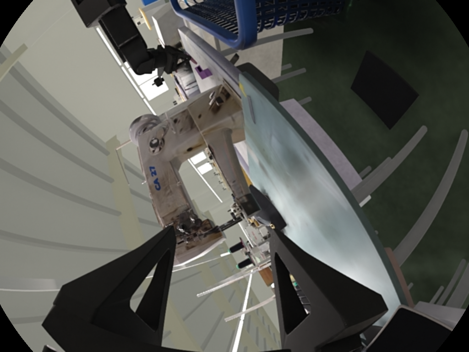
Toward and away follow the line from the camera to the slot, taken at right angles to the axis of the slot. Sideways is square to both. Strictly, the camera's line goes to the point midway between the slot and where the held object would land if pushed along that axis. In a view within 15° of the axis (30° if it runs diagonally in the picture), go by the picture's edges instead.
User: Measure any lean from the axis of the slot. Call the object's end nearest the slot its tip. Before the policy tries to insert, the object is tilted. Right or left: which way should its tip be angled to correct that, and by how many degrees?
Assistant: Left, 7 degrees
